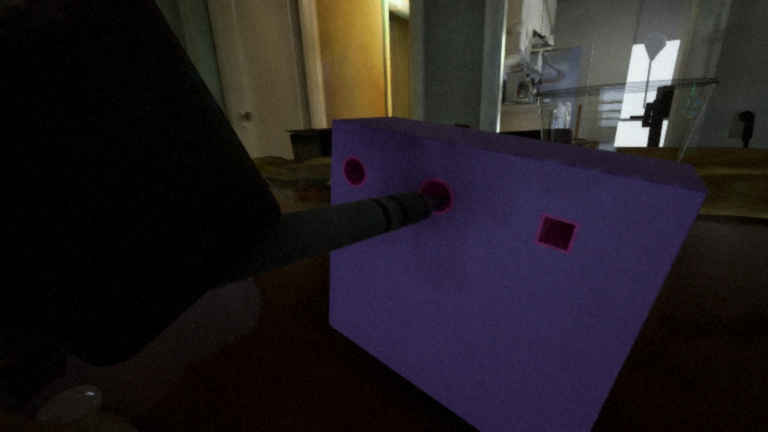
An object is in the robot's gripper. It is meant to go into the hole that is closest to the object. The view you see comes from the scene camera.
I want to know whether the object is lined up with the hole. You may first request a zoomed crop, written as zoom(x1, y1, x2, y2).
zoom(370, 150, 490, 270)
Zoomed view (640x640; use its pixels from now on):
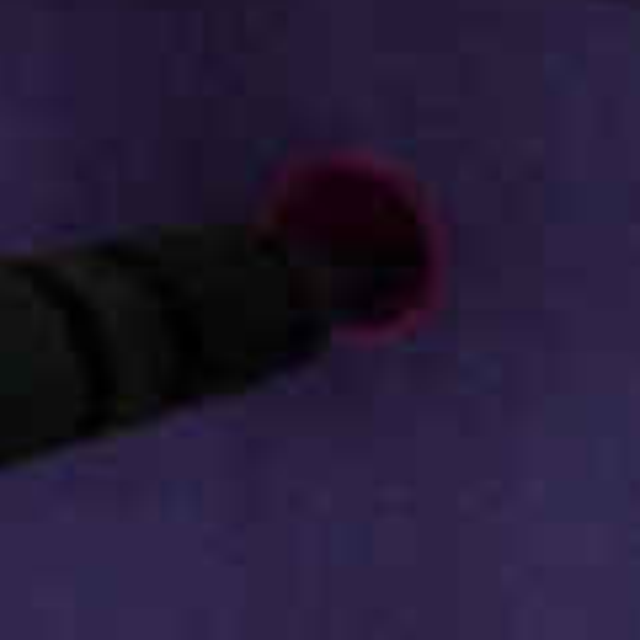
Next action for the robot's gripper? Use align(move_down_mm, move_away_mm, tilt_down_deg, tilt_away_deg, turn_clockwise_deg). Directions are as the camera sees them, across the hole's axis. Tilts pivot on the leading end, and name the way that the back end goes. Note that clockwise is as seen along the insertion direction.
align(-1.6, 1.7, 5, 2, 0)
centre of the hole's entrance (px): (351, 250)
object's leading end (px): (385, 270)
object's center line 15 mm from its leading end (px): (216, 316)
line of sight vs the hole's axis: 32°
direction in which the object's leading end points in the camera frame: [0.63, -0.17, 0.76]
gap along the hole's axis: 0.6 mm
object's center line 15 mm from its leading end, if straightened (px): (219, 347)
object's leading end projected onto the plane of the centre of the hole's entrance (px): (391, 268)
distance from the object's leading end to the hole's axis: 2.4 mm
